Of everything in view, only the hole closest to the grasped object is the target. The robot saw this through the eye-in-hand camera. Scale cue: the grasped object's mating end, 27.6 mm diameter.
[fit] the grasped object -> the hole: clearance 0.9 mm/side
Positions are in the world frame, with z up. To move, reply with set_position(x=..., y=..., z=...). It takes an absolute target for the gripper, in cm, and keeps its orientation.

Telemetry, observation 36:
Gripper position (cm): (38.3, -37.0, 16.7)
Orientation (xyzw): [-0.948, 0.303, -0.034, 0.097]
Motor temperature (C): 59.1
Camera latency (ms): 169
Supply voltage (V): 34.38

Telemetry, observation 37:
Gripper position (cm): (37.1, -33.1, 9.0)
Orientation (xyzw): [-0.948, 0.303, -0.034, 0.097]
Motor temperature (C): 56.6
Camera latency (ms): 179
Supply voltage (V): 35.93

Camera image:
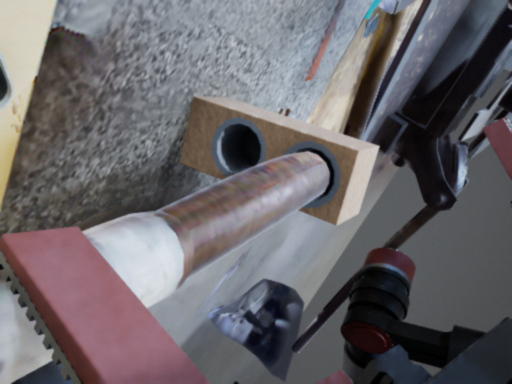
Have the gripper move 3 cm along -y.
set_position(x=37.1, y=-36.1, z=9.0)
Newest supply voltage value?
35.93 V
